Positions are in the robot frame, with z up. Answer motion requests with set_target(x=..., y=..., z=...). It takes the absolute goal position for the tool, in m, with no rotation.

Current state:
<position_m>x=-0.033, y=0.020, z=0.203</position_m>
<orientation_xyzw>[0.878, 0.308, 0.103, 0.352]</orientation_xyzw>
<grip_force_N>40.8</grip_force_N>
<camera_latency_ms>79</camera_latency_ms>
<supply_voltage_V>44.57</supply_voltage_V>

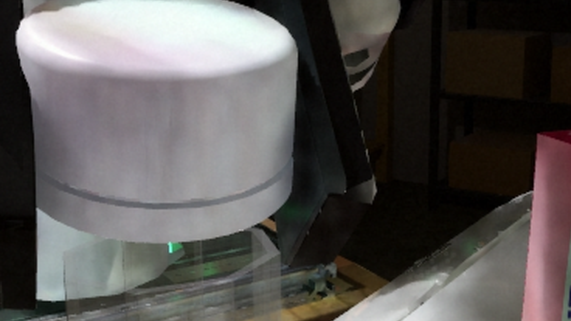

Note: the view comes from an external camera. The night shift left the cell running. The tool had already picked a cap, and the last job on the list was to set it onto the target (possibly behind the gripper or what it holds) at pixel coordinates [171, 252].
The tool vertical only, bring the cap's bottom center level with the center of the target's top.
set_target(x=-0.033, y=0.020, z=0.193)
